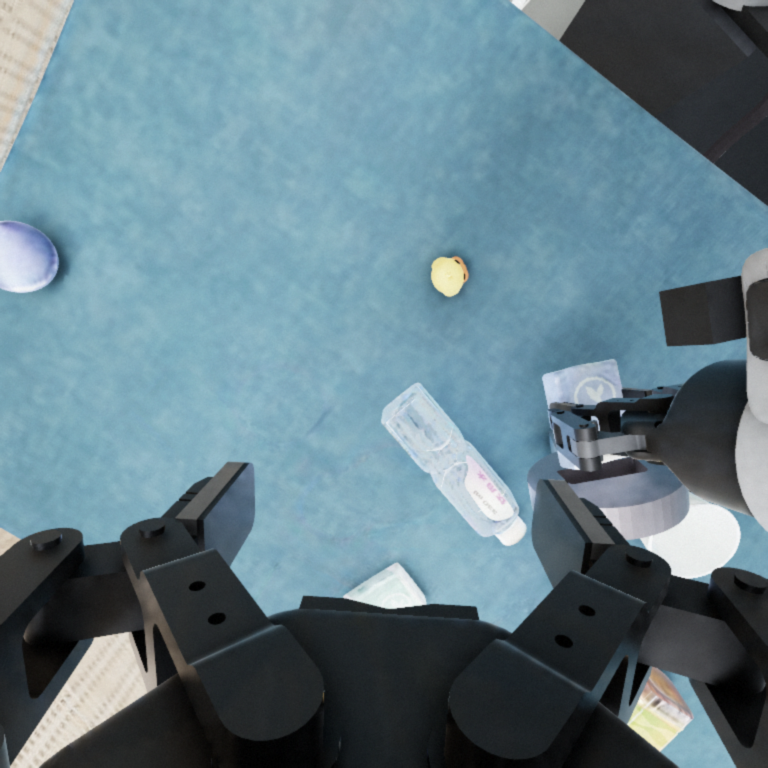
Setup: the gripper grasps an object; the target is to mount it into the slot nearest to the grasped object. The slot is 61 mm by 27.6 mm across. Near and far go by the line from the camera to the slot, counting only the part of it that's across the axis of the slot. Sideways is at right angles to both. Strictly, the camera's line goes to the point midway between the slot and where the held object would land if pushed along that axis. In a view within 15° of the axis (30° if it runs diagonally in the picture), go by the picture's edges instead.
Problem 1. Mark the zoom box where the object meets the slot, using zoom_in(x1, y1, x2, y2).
zoom_in(490, 330, 670, 510)
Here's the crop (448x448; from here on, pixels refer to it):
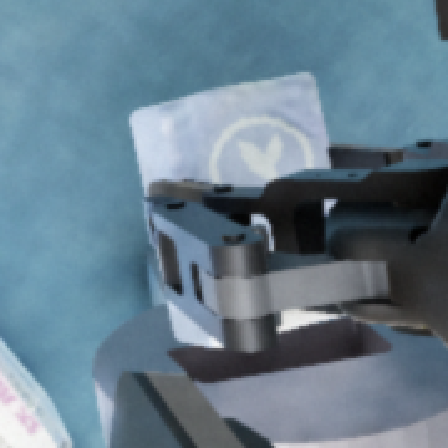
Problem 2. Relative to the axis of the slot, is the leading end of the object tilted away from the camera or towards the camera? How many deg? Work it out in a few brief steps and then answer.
If it were straight, the object would be seen about 65° from end-on
It's seen about 80° from end-on
Its rear end leans 80 - 65 = 15° away from the camera, so its leading end points towards the camera
So: 15° towards
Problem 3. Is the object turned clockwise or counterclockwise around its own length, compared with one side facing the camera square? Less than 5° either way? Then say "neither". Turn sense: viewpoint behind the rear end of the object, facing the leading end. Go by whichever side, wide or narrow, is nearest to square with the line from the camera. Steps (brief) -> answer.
Across its leading end, its midline runs from (196, 348) to (352, 311)
Square to the camera, that would run from (185, 342) to (370, 316)
So it's rolled about 31° counterclockwise
So: Counterclockwise
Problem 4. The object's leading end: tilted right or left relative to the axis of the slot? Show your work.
Leading end at (275, 329)
50 mm back along its center line: (237, 171)
If it were straight, that would be at (254, 176)
The difference has a component of 17.0 px left
At about 3.55 px/mm, that's 17.0 / 3.55 = 4.8 mm
Its rear end leans asin(4.8 / 50) = 6° that way, so its leading end points right
So: Right
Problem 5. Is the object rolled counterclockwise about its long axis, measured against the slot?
Yes
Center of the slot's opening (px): (277, 350)
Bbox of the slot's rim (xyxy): [166, 318, 391, 382]
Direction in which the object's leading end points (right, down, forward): [0.21, 0.98, -0.07]
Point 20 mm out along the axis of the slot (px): (269, 291)
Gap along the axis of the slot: 7.3 mm
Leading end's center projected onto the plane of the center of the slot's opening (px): (278, 351)
